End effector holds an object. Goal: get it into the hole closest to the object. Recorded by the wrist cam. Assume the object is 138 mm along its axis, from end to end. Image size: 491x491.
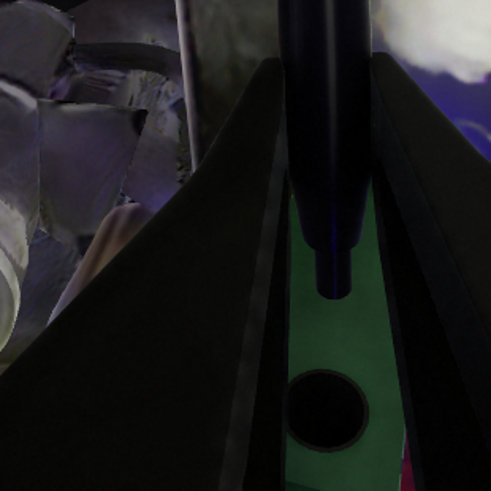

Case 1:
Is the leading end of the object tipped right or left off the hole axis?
Right

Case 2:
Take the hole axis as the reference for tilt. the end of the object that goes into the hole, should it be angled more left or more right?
left

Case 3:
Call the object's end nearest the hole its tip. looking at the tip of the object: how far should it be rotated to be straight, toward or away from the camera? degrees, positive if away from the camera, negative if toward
+2°

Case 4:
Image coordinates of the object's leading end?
(333,285)

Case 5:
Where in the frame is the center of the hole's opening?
(324,408)

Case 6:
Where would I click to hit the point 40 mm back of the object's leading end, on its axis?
(325,53)

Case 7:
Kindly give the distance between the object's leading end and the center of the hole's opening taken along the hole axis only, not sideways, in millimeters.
27.0 mm

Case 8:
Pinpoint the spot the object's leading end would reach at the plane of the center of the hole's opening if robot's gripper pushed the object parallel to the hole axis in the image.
(325,409)

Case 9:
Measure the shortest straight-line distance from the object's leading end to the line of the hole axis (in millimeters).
0.3 mm
